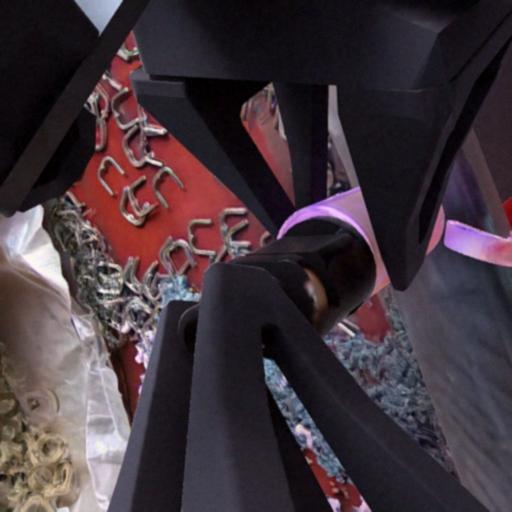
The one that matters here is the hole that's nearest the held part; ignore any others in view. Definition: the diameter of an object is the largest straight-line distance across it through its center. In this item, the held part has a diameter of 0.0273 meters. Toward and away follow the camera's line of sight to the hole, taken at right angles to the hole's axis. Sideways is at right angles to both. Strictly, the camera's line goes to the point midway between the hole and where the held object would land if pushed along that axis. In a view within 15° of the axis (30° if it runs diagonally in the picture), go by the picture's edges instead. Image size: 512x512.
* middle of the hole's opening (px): (321, 262)
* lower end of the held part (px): (329, 265)
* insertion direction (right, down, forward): [0.58, -0.26, 0.78]
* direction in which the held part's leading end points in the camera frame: [0.56, -0.27, 0.79]
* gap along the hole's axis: 4 mm
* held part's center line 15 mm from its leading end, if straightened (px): (299, 282)
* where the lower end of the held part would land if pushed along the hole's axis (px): (335, 261)
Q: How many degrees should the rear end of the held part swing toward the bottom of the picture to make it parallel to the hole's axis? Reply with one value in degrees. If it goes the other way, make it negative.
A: -1.2
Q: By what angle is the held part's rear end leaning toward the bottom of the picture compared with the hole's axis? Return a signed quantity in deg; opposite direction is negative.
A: 1.2
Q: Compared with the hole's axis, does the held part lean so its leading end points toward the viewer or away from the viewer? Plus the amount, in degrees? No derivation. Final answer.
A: 0.8 deg away
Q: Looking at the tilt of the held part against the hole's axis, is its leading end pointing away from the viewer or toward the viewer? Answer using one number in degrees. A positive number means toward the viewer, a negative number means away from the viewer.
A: -0.8
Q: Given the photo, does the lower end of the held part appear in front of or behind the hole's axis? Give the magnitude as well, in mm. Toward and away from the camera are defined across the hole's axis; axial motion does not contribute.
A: 4 mm in front
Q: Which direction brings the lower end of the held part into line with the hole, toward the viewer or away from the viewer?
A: away
